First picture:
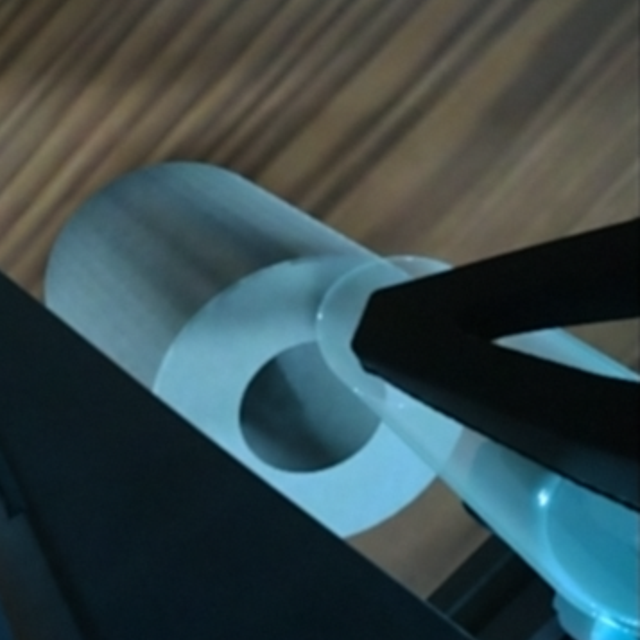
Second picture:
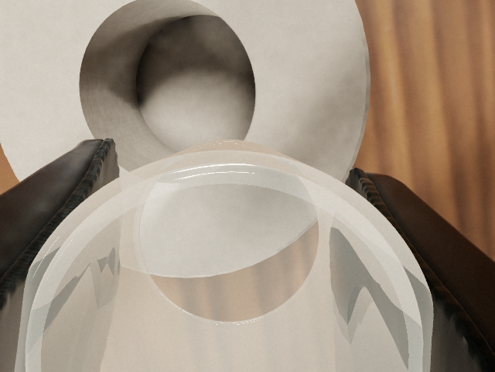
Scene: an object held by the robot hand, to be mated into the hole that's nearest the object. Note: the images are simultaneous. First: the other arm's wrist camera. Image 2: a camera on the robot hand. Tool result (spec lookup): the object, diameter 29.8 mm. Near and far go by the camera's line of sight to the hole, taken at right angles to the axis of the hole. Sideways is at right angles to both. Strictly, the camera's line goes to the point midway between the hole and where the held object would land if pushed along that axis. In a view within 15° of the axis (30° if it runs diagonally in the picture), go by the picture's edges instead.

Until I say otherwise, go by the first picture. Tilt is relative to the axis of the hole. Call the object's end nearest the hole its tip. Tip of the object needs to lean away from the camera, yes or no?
No
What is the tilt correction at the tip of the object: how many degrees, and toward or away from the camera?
12° toward the camera
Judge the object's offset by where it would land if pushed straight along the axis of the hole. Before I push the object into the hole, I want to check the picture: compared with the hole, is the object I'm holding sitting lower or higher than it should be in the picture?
higher
